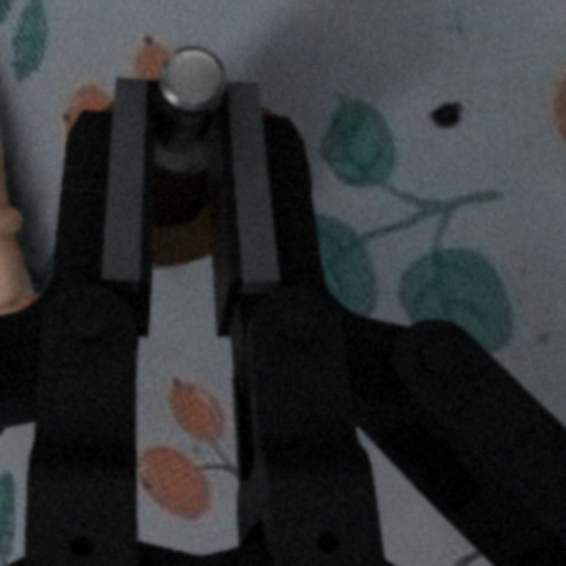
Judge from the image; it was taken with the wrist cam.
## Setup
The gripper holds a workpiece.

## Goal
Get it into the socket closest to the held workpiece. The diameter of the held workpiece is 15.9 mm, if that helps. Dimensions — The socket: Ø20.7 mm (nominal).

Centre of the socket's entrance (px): [163, 175]
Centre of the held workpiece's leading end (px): [176, 138]
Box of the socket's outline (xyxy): [109, 123, 217, 227]
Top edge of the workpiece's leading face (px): [177, 98]
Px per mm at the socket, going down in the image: 5.0
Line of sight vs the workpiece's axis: 11°
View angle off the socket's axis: 8°

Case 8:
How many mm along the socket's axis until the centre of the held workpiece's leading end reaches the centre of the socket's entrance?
Can't tell exactly from nearly end-on: probably 0 to 12 mm. A side view would settle it.
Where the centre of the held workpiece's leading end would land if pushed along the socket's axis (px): [176, 139]
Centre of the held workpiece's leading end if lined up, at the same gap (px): [164, 174]

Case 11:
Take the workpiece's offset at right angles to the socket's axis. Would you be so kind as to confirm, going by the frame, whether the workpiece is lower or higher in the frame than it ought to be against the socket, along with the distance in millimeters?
Higher, 7.4 mm

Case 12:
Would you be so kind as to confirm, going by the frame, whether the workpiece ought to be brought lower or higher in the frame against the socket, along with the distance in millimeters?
Lower, 7.4 mm

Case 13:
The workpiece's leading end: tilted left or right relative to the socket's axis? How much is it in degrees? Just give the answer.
Right, 1°
